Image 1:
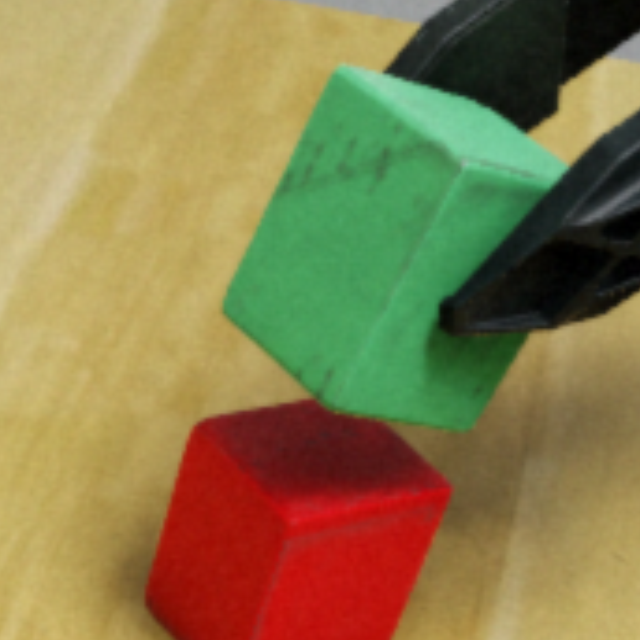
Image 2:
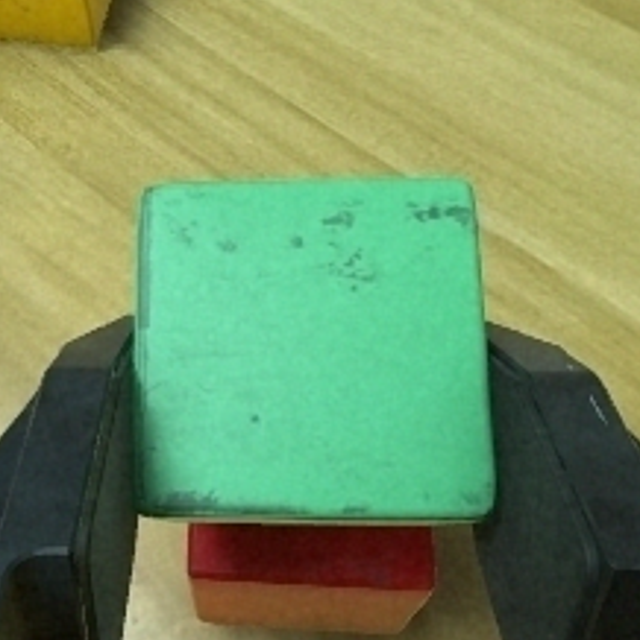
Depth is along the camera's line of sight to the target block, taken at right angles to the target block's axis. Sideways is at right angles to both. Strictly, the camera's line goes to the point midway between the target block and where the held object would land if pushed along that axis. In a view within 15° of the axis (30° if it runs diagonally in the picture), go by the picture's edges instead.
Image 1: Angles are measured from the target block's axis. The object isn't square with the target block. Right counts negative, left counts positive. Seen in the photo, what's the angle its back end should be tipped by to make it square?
11°
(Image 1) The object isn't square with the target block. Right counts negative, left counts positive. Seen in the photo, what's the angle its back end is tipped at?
-11°
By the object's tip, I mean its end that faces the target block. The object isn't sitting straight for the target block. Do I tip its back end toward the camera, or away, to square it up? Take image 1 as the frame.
Toward
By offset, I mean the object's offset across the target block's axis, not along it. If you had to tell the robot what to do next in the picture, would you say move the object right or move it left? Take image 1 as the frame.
I'd say move it right.
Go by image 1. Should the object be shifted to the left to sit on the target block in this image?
No
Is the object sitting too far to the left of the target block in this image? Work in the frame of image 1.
Yes
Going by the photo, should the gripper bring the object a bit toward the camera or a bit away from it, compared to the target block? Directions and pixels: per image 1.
A bit away from the camera, 6.4 mm.
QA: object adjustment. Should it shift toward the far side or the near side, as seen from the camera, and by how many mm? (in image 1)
Far side, 6.4 mm
